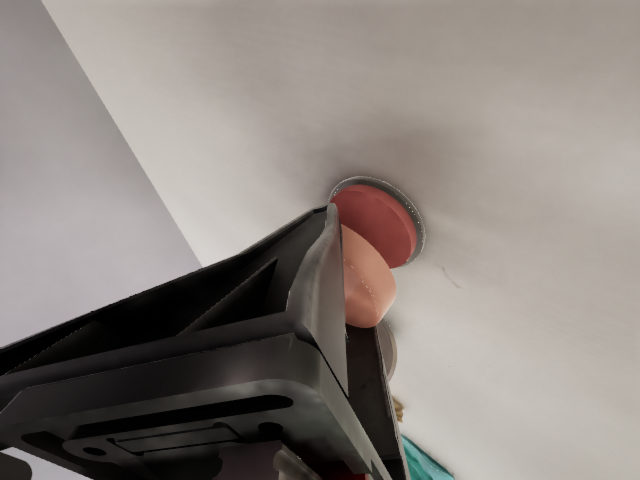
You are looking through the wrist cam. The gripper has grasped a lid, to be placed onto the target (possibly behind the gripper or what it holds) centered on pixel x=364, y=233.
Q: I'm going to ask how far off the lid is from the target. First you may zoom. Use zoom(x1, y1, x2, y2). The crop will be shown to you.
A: zoom(250, 150, 460, 360)
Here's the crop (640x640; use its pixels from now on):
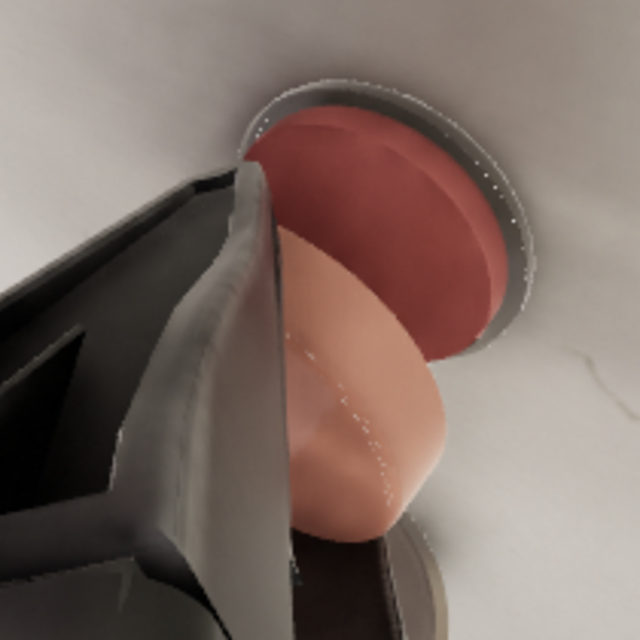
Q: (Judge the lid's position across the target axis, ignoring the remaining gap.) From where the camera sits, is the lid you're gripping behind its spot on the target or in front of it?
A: Behind
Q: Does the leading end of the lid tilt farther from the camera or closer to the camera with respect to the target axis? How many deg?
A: 1° closer
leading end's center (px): (284, 355)
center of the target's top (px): (349, 254)
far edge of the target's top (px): (297, 315)
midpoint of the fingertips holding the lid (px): (236, 359)
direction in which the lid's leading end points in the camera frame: [0.62, -0.60, 0.51]
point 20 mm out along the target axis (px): (281, 330)
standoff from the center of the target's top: 1.89 cm
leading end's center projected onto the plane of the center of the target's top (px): (346, 284)
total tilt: 1°
